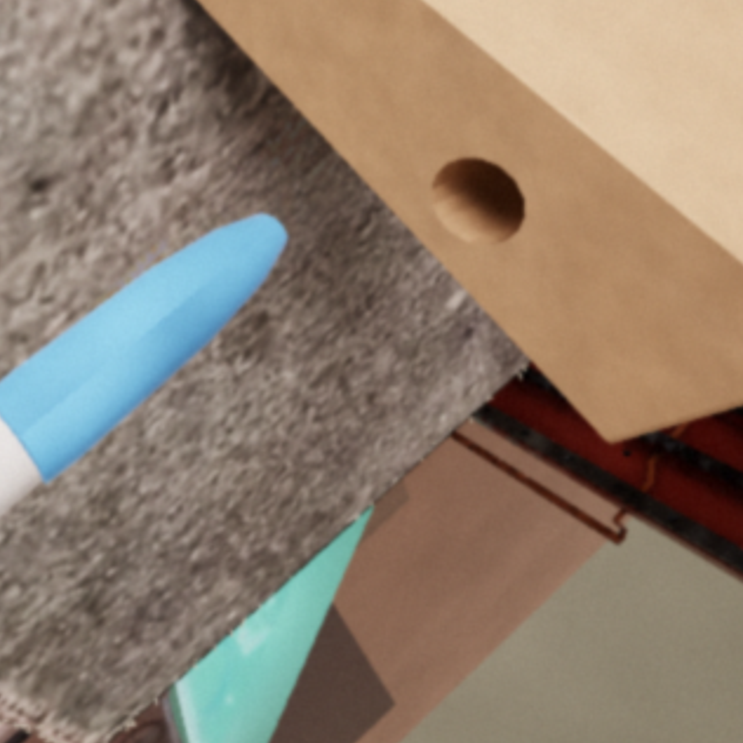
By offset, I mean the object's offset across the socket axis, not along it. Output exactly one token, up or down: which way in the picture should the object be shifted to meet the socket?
down

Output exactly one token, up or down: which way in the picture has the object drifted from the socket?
up

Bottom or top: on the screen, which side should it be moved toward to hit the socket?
bottom

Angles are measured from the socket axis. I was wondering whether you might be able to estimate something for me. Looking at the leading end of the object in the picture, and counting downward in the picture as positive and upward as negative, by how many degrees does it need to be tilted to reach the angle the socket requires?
+14°

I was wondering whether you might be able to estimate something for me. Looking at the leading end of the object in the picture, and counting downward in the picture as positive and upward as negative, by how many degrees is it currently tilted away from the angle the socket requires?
-14°
